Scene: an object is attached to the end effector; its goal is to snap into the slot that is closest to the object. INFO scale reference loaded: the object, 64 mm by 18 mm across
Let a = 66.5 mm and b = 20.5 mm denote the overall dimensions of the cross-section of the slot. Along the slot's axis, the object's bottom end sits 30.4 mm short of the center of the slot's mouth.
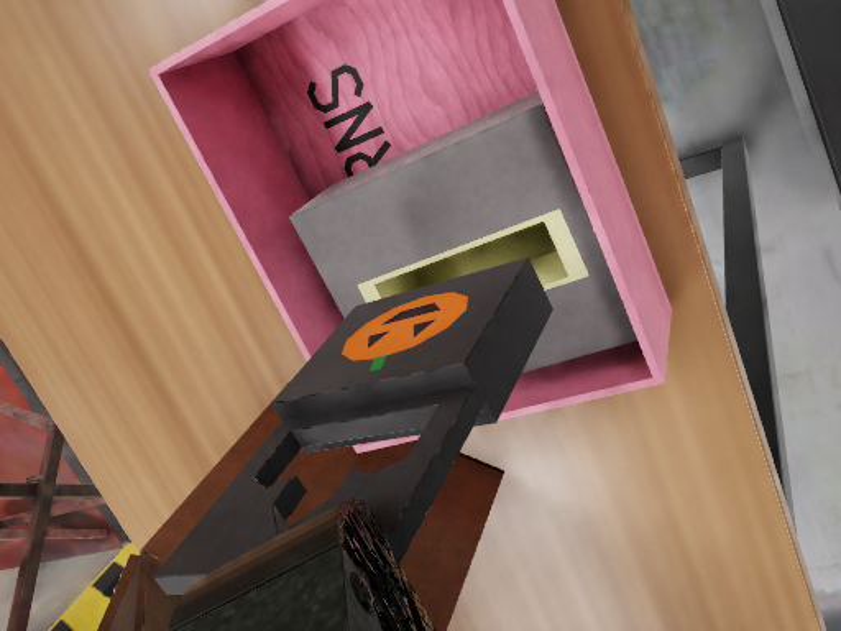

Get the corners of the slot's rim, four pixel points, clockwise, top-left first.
x=373, y=284, x=543, y=220, x=568, y=276, x=399, y=333

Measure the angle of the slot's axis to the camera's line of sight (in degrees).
28°

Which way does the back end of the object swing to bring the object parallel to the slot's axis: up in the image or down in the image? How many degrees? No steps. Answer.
Up, 7°

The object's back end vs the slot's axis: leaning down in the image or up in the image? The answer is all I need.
Down

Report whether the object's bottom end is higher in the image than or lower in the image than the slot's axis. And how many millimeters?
Higher, 5 mm

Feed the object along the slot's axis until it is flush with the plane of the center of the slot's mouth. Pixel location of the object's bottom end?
x=473, y=269

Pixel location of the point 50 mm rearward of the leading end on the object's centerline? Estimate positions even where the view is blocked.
x=378, y=408

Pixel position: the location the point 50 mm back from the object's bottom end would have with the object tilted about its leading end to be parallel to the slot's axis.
x=393, y=392

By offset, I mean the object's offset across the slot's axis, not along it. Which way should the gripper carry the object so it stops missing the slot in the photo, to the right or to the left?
It should carry it to the left.

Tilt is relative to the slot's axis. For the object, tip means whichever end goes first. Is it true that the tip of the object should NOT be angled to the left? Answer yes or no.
no

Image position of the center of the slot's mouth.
x=466, y=280

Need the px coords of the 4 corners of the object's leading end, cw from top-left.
x=355, y=305, x=528, y=256, x=554, y=309, x=381, y=350

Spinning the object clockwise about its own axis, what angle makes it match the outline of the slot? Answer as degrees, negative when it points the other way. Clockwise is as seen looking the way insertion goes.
-1
